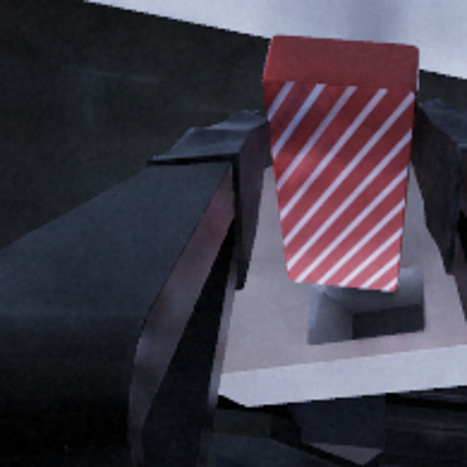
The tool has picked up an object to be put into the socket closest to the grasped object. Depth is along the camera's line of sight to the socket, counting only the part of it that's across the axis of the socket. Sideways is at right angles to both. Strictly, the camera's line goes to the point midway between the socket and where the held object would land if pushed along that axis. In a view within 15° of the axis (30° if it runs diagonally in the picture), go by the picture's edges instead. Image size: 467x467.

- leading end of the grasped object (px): [344, 267]
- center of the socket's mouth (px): [365, 306]
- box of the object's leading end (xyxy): [287, 242, 399, 292]
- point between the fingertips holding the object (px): [340, 117]
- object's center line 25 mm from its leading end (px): [343, 214]
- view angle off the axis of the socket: 33 deg
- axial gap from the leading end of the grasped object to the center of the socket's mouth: 10 mm
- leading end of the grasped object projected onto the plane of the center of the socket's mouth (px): [364, 282]
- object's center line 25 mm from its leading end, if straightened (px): [288, 224]
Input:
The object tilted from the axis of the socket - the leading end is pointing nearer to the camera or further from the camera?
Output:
further
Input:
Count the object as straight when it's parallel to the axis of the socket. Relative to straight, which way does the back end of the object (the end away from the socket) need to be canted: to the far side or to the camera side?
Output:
Far side
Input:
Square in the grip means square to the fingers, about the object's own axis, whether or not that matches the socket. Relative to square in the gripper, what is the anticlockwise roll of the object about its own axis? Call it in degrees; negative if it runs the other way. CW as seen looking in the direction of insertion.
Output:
-7
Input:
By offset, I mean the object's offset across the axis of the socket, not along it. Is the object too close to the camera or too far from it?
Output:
Too far
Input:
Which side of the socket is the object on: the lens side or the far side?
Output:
the far side
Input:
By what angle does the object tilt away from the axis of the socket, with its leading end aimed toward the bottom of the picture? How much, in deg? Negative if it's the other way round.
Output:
19
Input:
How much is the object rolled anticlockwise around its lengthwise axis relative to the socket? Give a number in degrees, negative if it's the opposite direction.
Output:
-3
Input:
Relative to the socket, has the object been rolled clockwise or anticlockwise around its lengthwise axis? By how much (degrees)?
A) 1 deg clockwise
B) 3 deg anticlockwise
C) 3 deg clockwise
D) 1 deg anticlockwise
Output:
C
